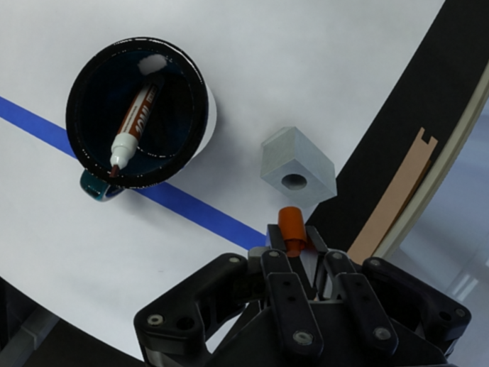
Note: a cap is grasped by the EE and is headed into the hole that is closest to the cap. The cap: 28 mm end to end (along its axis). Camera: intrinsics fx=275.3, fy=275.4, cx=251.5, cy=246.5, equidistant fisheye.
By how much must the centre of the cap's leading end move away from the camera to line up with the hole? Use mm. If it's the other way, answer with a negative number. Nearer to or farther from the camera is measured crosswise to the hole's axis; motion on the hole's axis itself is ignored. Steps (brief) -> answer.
Leading end at (289, 212), hole at (294, 182)
Gap along the axis ≈ 33.2 mm
Pushed straight in, it lands at (291, 173)
Its miss has a component of 8.8 px closer to the camera
Scale that way ≈ 0.92 px/mm
Offset = 8.8 / 0.92 = 9.6 mm
So: 9.6
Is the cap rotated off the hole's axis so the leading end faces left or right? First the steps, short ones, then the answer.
Leading end at (289, 212)
20 mm back along its center line: (292, 241)
If it were straight, that would be at (288, 241)
The difference has a component of 3.7 px right
At about 1.69 px/mm, that's 3.7 / 1.69 = 2.2 mm
Its rear end leans asin(2.2 / 20) = 6° that way, so its leading end points left
So: Left
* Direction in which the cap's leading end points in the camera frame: [0.00, -0.89, 0.45]
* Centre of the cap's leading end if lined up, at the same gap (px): (292, 221)
